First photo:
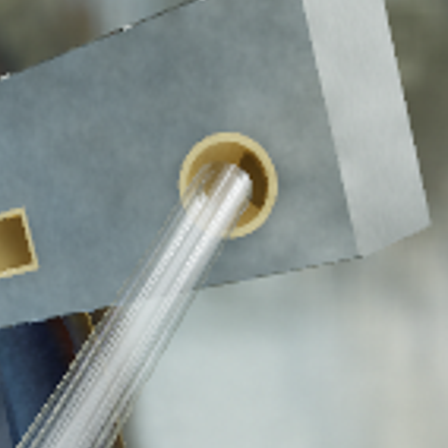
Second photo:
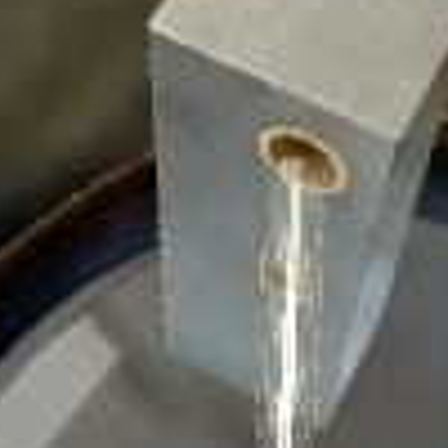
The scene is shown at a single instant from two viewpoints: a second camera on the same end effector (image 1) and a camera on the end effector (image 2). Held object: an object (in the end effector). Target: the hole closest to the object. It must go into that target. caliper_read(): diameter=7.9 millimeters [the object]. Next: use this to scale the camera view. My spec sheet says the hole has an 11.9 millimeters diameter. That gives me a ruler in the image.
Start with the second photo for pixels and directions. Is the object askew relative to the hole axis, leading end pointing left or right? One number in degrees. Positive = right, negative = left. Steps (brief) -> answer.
Leading end at (297, 170)
30 mm back along its center line: (288, 358)
If it were straight, that would be at (200, 337)
The difference has a component of 86.4 px right
At about 7.41 px/mm, that's 86.4 / 7.41 = 11.7 mm
Its tail end leans asin(11.7 / 30) = 23° that way, so its leading end points left
So: -23
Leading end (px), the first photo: (223, 187)
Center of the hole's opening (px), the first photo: (226, 186)
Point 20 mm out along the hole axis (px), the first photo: (153, 205)
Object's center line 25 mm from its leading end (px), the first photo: (159, 291)
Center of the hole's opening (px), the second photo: (302, 162)
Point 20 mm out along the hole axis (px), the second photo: (240, 269)
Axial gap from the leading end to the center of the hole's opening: 1.9 mm
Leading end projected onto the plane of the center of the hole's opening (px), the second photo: (303, 160)
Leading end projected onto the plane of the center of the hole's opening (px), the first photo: (229, 185)
